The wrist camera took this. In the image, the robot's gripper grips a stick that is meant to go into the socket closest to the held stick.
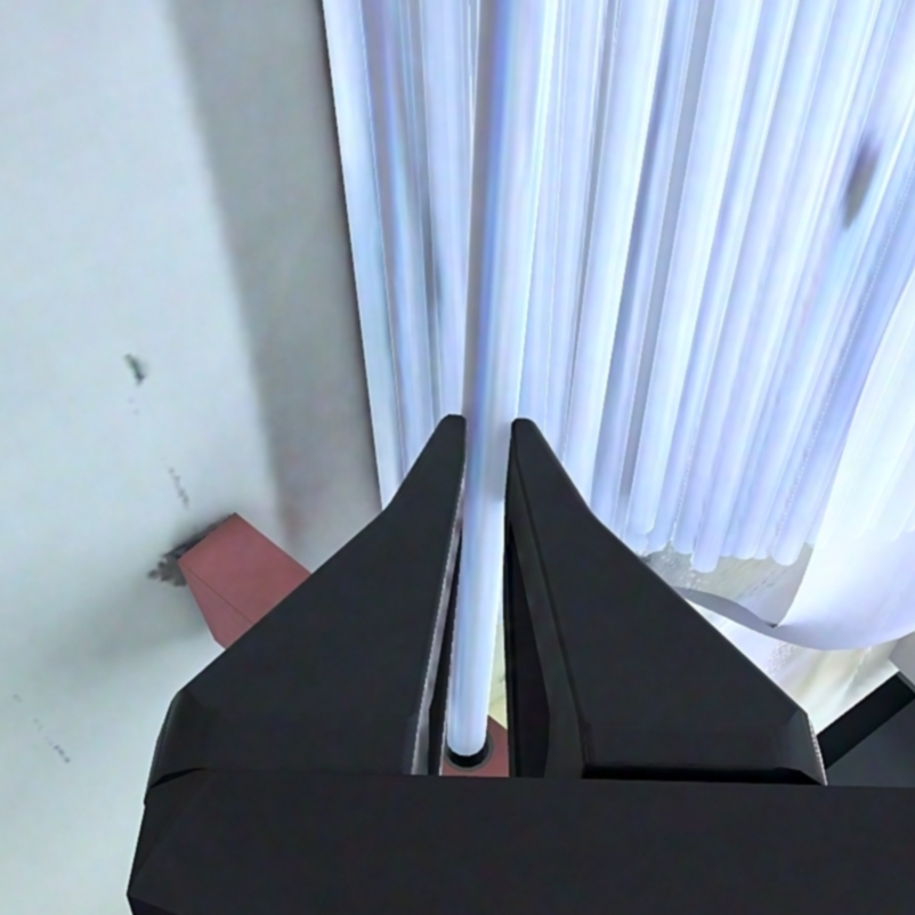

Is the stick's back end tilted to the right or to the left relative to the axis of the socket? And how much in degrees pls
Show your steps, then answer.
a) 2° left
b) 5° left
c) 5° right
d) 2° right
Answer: Leading end at [465, 739]
50 mm back along its center line: [476, 593]
If it were straight, that would be at [453, 616]
The difference has a component of 25.1 px to the right
At about 6.03 px/mm, that's 25.1 / 6.03 = 4.2 mm
Its back end leans asin(4.2 / 50) = 5° that way, so its leading end points to the left
So: c
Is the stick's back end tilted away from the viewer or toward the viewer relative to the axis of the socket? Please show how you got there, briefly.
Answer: Leading end at [465, 739]
50 mm back along its center line: [476, 593]
If it were straight, that would be at [453, 616]
The difference has a component of 21.0 px away from the viewer
At about 5.19 px/mm, that's 21.0 / 5.19 = 4.0 mm
Its back end leans asin(4.0 / 50) = 5° that way, so its leading end points toward the viewer
So: away
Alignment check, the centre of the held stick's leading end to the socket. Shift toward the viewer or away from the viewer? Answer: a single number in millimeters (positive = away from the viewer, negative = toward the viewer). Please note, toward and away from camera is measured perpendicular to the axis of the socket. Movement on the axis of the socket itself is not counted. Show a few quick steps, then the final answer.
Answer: Leading end at [465, 739], socket at [467, 746]
Gap along the axis ≈ 3.4 mm
Pushed straight in, it lands at [466, 746]
Its miss has a component of 0.8 px away from the viewer
Scale that way ≈ 4.57 px/mm
Offset = 0.8 / 4.57 = 0.2 mm
So: -0.2
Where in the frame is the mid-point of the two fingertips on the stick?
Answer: [486, 450]
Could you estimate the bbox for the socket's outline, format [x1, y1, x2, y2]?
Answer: [445, 726, 489, 767]
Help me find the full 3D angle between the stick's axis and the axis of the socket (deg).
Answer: 7°
